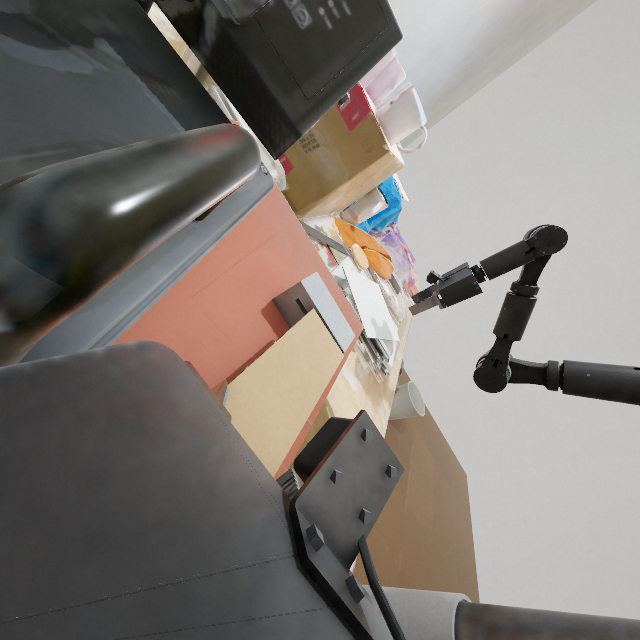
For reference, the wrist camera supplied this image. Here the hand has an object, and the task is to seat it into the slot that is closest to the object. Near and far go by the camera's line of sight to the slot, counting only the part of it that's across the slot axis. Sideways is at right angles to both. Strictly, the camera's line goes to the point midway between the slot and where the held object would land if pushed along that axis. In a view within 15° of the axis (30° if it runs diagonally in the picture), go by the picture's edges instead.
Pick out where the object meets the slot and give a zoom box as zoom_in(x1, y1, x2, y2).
zoom_in(230, 250, 420, 440)
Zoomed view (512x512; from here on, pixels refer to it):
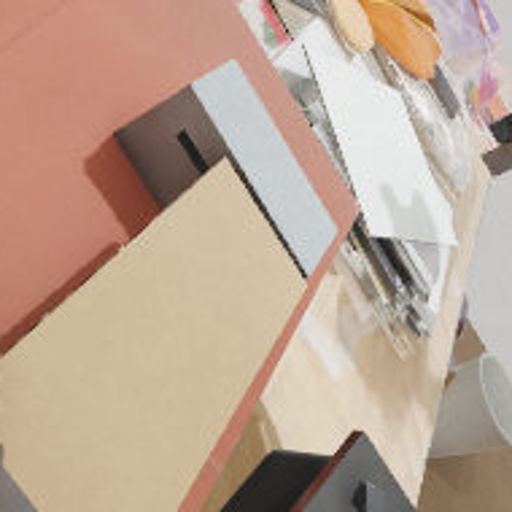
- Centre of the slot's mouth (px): (221, 198)
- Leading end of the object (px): (264, 223)
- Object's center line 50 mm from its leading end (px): (215, 284)
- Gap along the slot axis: 7.3 mm
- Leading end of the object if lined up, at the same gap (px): (214, 205)
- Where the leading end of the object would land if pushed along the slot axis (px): (270, 216)
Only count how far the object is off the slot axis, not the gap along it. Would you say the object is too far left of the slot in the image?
No
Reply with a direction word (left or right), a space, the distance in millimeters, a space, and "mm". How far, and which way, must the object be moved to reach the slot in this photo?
left 19.8 mm
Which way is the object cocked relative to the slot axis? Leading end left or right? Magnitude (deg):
Left, 0.6°
